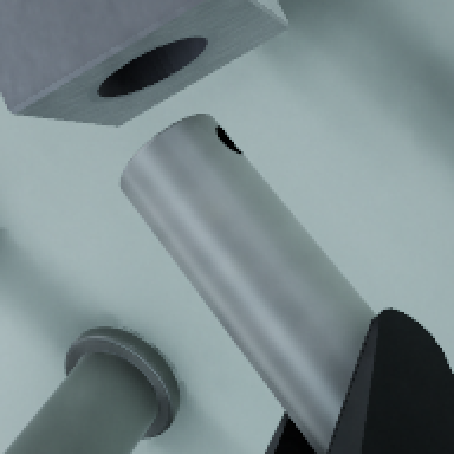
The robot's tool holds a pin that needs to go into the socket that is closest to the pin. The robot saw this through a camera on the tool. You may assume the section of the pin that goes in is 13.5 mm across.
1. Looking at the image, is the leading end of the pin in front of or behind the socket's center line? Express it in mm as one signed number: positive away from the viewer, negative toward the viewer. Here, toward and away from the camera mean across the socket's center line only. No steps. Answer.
+2
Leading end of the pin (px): (166, 151)
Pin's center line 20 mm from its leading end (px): (273, 288)
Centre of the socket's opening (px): (153, 67)
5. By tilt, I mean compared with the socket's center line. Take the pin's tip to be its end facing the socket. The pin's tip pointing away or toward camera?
away
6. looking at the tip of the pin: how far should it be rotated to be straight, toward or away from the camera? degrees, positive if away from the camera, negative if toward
-9.7°
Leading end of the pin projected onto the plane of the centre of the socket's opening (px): (133, 83)
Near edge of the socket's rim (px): (146, 52)
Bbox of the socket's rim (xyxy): [97, 36, 207, 97]
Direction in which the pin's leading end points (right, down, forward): [-0.60, -0.70, 0.39]
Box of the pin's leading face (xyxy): [117, 111, 212, 190]
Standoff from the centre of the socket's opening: 9 mm
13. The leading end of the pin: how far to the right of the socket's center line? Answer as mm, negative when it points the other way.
-3
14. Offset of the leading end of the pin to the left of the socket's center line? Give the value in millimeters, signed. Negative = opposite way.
+3
